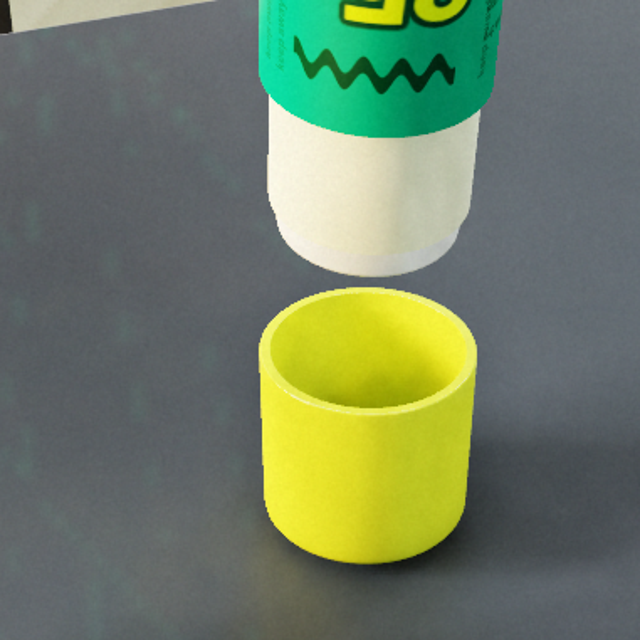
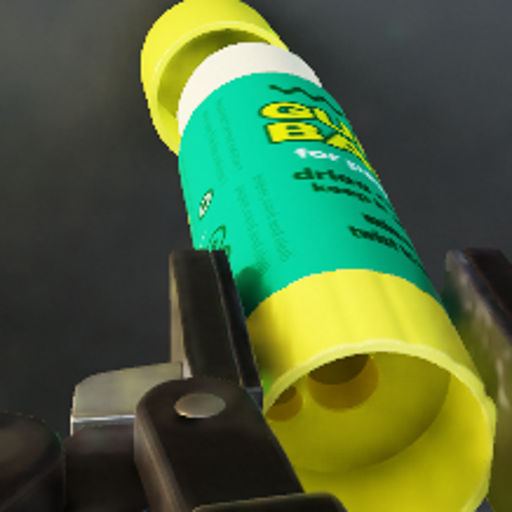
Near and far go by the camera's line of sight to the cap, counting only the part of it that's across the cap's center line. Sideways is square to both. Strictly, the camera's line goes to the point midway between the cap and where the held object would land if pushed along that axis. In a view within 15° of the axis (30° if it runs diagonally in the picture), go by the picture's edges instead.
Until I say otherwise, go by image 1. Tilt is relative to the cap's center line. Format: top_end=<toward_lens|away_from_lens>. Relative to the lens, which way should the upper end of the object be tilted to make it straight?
top_end=away_from_lens
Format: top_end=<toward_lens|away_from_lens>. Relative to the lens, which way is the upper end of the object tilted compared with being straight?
top_end=toward_lens
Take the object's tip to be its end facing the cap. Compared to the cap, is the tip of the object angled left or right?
Left.
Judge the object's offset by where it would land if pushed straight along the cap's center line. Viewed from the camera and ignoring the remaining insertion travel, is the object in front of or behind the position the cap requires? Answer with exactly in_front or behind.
behind
